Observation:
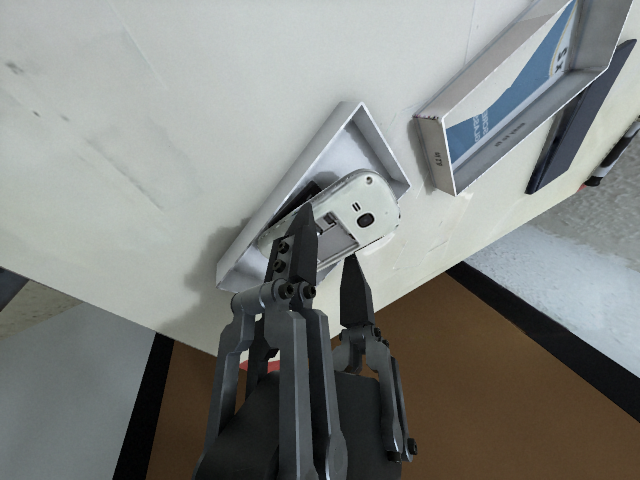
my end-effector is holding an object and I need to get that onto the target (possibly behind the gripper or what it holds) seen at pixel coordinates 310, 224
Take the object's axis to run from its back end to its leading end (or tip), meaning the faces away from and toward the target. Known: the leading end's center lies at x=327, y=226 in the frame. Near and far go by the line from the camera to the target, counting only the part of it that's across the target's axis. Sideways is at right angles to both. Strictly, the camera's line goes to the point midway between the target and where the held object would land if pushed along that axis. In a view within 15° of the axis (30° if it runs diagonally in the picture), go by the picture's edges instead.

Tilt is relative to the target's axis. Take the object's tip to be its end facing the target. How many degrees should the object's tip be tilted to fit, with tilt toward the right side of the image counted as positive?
-16°
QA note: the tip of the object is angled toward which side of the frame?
Right
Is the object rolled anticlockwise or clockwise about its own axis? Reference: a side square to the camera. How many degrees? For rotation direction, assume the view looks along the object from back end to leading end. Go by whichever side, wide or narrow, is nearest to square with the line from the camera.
22° anticlockwise
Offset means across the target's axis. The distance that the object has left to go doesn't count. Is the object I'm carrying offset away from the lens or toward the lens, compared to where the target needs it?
It's offset toward the lens.
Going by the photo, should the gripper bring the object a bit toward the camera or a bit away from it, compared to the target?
A bit away from the camera, 2.6 mm.
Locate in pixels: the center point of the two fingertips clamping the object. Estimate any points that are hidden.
x=329, y=229
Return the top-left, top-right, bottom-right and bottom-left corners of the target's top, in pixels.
x=266, y=229, x=316, y=181, x=348, y=220, x=306, y=257
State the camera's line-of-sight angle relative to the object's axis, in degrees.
41
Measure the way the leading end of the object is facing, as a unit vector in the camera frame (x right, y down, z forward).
[-0.14, -0.69, 0.71]
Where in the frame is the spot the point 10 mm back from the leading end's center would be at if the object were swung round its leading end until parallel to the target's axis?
x=332, y=232
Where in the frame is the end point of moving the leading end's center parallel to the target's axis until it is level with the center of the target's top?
x=318, y=215
